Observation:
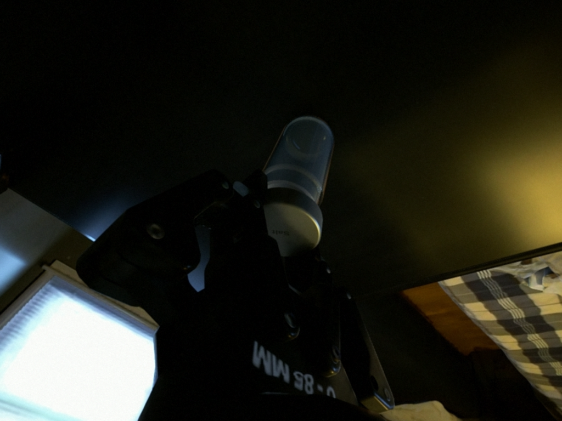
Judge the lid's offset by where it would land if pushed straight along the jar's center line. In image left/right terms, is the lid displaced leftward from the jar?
No
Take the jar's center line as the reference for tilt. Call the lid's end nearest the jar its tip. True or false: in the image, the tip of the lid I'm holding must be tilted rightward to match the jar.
True
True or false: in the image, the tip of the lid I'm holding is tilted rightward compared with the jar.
False
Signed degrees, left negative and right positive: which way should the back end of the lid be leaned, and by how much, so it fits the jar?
-3°
